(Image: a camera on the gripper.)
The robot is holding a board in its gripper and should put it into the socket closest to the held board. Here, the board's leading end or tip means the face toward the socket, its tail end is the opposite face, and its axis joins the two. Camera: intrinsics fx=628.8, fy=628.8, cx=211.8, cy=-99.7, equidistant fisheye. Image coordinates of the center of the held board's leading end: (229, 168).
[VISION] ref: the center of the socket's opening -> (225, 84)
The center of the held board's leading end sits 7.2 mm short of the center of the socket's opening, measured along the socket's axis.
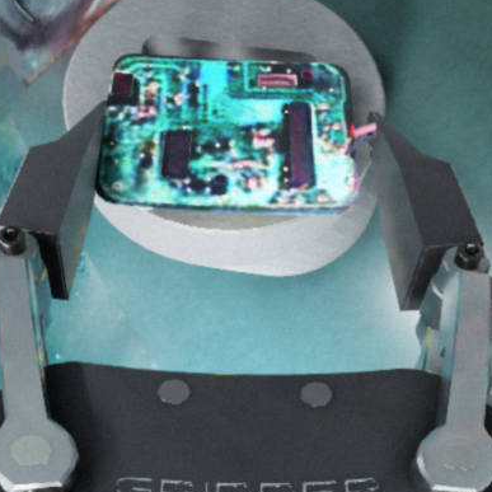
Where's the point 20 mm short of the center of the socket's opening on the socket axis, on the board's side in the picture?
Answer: (228, 43)
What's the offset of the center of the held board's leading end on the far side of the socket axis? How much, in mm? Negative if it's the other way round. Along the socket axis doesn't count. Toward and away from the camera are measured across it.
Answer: -34.9
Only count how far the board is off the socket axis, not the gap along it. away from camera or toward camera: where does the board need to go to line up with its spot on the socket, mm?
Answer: away from camera, 34.9 mm
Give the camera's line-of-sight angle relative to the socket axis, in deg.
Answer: 37 deg
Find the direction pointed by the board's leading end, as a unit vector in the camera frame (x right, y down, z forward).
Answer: [-0.02, 0.73, 0.68]
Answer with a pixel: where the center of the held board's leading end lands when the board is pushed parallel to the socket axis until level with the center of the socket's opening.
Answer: (228, 180)
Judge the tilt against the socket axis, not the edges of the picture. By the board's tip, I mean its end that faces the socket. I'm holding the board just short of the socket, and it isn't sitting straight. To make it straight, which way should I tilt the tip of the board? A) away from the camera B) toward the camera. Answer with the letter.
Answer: B
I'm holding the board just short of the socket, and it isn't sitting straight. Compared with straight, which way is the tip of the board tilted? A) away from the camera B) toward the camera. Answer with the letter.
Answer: A
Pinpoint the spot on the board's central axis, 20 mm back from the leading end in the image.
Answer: (233, 138)
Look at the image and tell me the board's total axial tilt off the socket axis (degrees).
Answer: 7 deg
